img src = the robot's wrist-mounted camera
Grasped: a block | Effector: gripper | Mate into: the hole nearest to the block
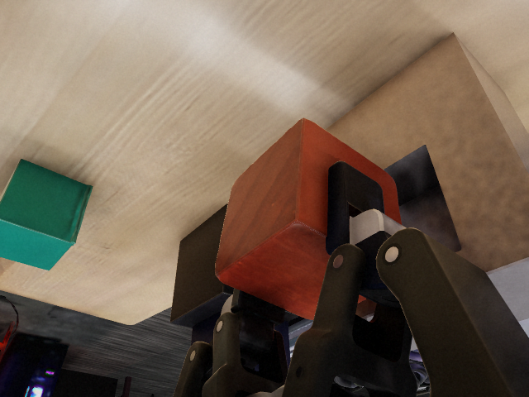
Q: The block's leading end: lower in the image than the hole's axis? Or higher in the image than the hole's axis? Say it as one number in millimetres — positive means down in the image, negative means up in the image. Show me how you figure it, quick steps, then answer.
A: Leading end at [354, 250], hole at [386, 220]
Gap along the axis ≈ 7.1 mm
Pushed straight in, it lands at [365, 255]
Its miss has a component of 40.9 px down in the image
Scale that way ≈ 2.34 px/mm
Offset = 40.9 / 2.34 = 17.5 mm
Answer: +17.5
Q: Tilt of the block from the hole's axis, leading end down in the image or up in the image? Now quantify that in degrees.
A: Down, 2°
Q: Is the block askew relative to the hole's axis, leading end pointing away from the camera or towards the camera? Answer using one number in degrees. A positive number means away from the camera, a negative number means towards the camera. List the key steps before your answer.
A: Leading end at [354, 250]
50 mm back along its center line: [259, 197]
If it were straight, that would be at [265, 206]
The difference has a component of 11.2 px away from the camera
At about 1.46 px/mm, that's 11.2 / 1.46 = 7.7 mm
Its tail end leans asin(7.7 / 50) = 9° that way, so its leading end points towards the camera
Answer: -9
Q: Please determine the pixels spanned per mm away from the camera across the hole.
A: 1.8
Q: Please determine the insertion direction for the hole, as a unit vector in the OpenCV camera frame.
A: [0.76, 0.38, 0.53]
